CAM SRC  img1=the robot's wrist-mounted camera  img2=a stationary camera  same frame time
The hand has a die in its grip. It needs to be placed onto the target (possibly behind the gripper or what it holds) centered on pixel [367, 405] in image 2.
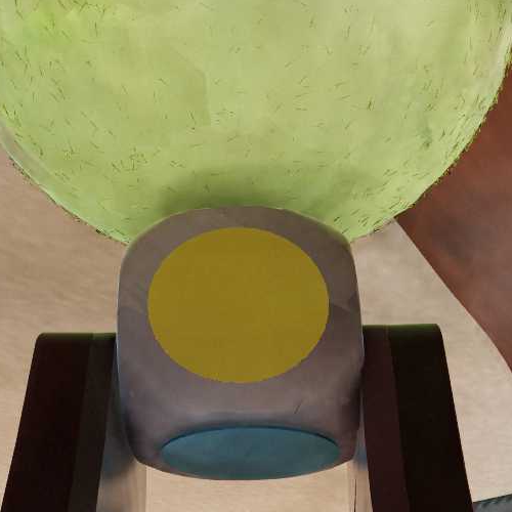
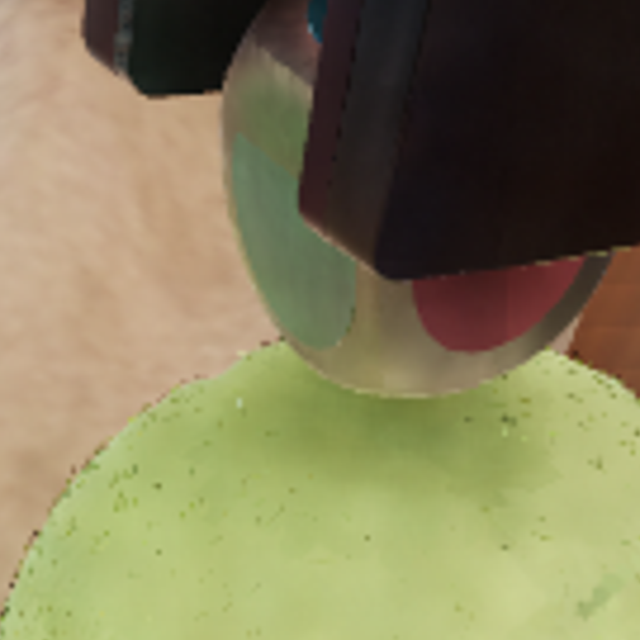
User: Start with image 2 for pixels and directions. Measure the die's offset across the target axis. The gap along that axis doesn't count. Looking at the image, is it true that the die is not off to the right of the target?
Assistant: No

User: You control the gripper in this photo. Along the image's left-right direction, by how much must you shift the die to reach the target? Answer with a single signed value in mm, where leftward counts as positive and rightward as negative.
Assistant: +3 mm

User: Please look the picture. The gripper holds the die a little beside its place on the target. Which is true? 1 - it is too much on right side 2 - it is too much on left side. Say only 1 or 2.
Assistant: 1

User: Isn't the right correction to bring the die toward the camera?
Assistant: Yes
